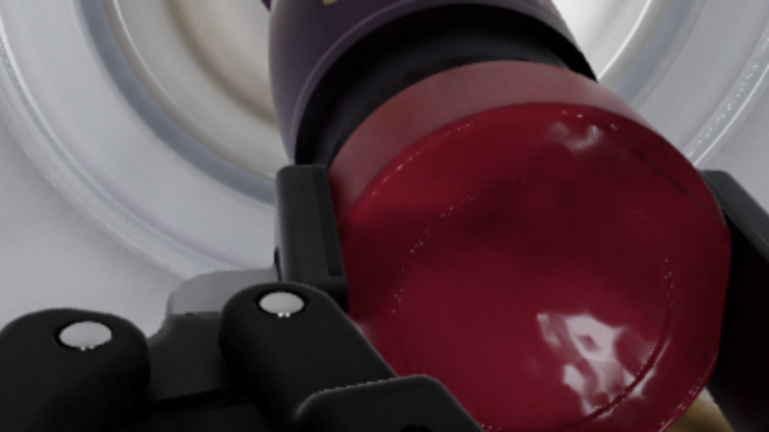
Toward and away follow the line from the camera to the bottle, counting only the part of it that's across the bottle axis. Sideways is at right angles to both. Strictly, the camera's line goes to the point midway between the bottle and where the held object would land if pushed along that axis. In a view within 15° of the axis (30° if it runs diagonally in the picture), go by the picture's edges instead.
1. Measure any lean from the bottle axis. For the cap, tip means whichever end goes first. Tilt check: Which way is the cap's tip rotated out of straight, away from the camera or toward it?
The tip is rotated 10° away from the camera.

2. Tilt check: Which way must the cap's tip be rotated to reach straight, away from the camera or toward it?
The tip must be rotated 10° toward the camera.

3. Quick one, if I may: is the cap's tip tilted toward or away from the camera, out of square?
Away
